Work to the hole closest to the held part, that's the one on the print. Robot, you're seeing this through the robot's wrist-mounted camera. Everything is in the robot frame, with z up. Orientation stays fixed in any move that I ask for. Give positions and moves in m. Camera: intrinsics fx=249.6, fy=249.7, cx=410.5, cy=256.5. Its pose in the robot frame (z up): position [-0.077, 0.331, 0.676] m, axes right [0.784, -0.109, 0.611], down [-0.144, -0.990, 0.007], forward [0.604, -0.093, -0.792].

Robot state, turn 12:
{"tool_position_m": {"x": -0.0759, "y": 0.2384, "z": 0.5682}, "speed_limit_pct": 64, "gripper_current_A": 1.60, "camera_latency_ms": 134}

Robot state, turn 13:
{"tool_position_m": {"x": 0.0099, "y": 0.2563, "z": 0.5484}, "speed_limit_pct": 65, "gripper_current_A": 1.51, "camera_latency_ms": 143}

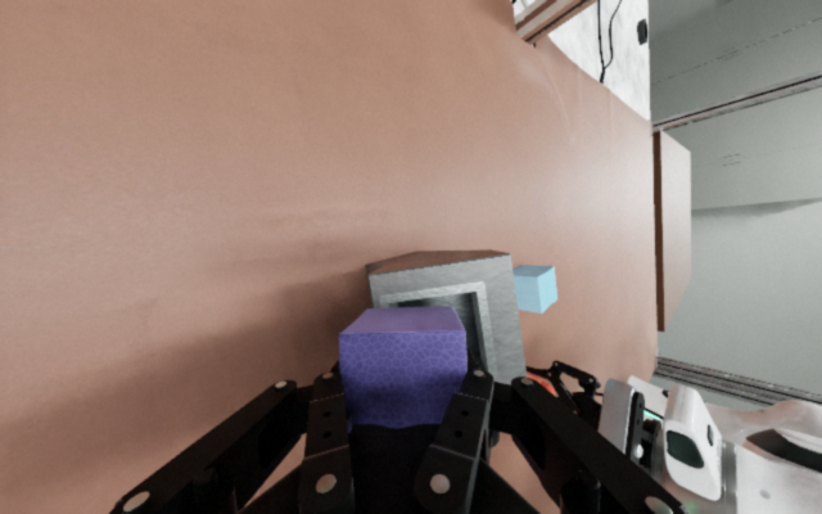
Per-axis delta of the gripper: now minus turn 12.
{"x": 0.0858, "y": 0.0179, "z": -0.0198}
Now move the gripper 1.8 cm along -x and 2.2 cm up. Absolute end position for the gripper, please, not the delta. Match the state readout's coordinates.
{"x": -0.0081, "y": 0.2563, "z": 0.5704}
